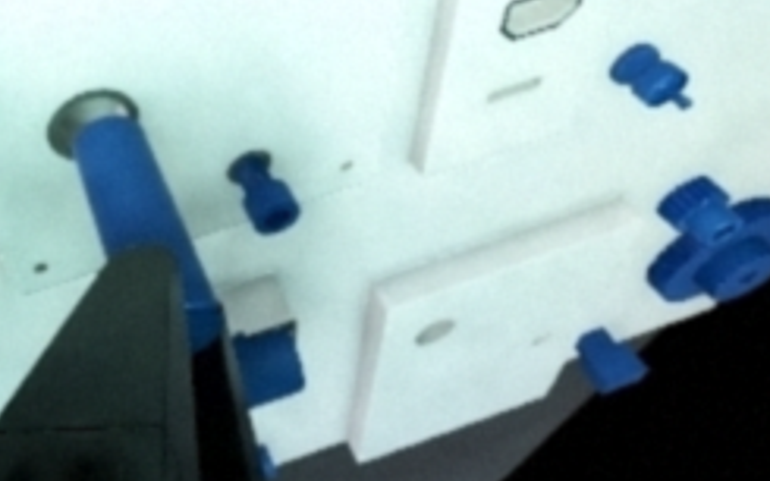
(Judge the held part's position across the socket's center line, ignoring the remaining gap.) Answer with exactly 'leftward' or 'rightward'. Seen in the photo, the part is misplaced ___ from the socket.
rightward
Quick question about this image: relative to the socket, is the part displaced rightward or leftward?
It's displaced rightward.
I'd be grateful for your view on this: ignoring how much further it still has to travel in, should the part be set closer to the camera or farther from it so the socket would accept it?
farther
